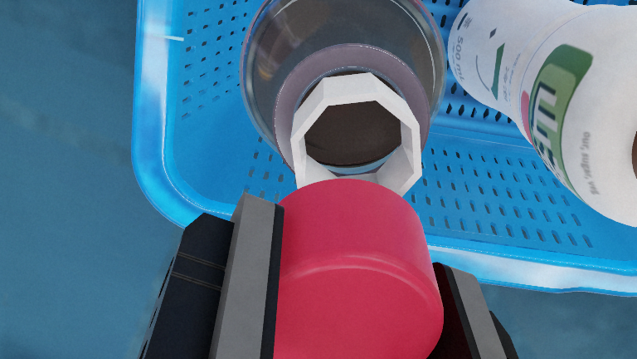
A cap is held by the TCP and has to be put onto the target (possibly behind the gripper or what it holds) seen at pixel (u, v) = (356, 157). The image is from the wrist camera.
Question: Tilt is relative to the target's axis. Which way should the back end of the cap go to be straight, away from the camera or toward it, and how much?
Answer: Toward the camera, 12 degrees.
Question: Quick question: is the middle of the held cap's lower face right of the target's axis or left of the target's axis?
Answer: left
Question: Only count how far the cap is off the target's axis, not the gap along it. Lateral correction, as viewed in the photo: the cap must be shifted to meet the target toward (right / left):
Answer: Right
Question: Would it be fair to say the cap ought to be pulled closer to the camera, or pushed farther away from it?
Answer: pulled
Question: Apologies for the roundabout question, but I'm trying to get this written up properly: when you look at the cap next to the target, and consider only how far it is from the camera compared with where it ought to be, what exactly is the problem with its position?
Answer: It's too far from the camera
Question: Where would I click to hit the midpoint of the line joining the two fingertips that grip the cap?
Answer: [338, 296]
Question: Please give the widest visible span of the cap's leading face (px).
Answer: 166 px
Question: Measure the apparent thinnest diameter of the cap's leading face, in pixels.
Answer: 128 px
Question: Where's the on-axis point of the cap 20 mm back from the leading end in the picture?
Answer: [347, 331]
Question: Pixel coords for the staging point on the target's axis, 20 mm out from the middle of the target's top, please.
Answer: [364, 201]
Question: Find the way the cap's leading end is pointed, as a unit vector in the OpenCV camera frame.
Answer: [-0.01, -0.54, 0.84]
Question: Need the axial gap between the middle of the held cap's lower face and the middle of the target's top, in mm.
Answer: 5.7 mm
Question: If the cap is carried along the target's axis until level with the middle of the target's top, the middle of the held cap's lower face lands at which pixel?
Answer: [340, 233]
